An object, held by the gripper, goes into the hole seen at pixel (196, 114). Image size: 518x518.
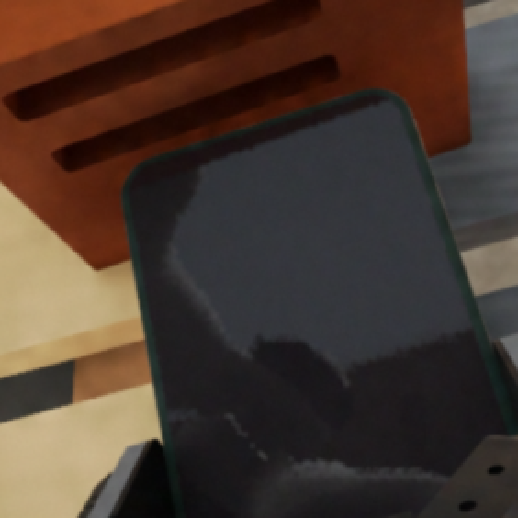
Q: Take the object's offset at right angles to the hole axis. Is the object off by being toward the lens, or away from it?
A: Away from the lens, 1 mm.

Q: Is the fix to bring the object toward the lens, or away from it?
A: Toward the lens, 1 mm.

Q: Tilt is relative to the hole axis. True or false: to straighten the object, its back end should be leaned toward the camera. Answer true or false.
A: true
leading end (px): [259, 129]
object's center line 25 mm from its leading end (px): [279, 209]
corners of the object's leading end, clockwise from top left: [133, 159], [379, 81], [383, 99], [145, 174]
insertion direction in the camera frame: [-0.26, -0.84, 0.48]
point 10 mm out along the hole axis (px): [203, 143]
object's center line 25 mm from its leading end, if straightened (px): [280, 203]
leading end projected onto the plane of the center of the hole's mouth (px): [252, 104]
